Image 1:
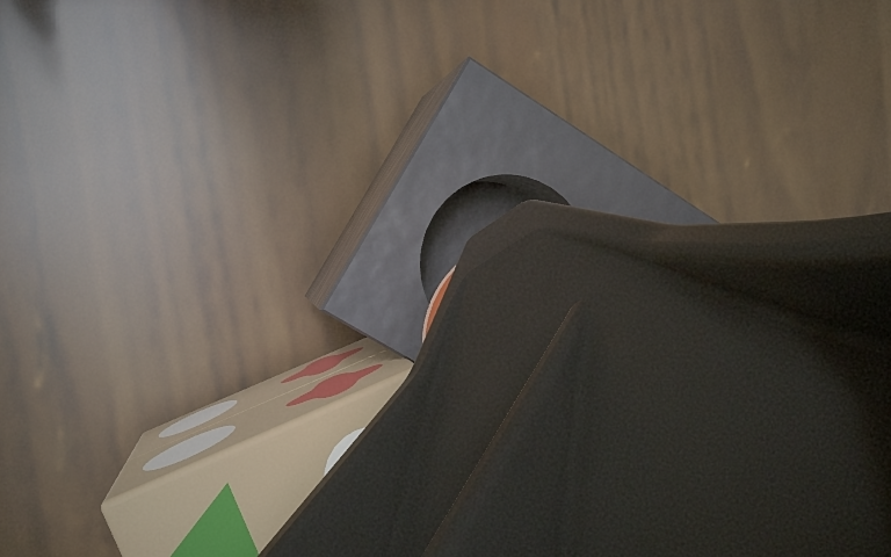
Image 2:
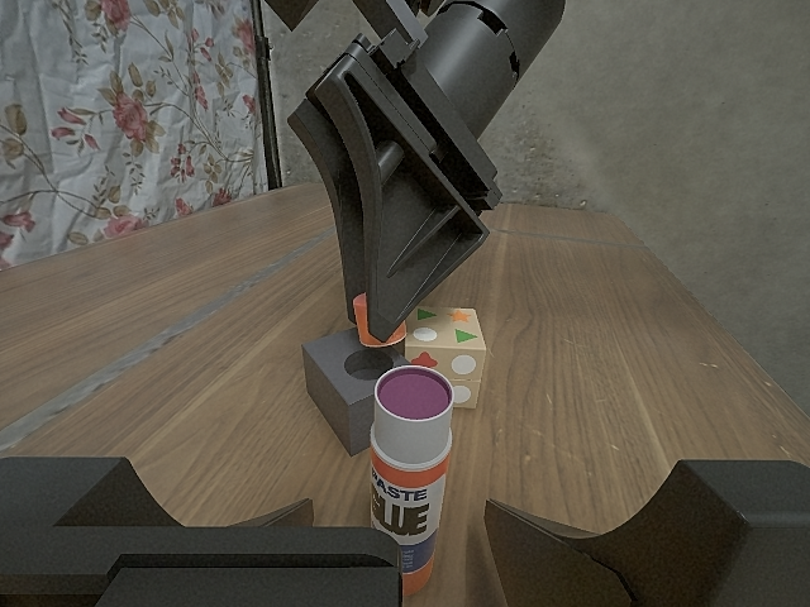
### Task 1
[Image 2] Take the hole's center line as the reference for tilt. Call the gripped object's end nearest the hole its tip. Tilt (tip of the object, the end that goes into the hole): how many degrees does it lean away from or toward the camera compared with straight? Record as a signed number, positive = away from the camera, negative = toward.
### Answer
-10.7°

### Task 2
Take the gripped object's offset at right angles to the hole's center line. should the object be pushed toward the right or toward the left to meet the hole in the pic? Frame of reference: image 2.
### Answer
toward the left

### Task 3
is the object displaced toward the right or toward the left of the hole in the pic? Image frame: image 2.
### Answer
toward the right

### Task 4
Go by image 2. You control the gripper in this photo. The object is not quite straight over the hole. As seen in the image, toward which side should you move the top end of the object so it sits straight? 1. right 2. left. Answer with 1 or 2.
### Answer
1

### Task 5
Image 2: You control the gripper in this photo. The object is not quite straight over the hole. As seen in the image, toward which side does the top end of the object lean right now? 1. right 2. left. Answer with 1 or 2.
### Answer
2

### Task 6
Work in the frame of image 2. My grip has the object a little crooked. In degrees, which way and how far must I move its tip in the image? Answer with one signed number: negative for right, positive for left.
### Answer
9.8°

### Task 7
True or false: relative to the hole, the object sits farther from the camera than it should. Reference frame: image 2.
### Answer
True

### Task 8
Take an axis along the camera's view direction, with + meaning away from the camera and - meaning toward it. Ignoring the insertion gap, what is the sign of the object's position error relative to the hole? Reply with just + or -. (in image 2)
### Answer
+
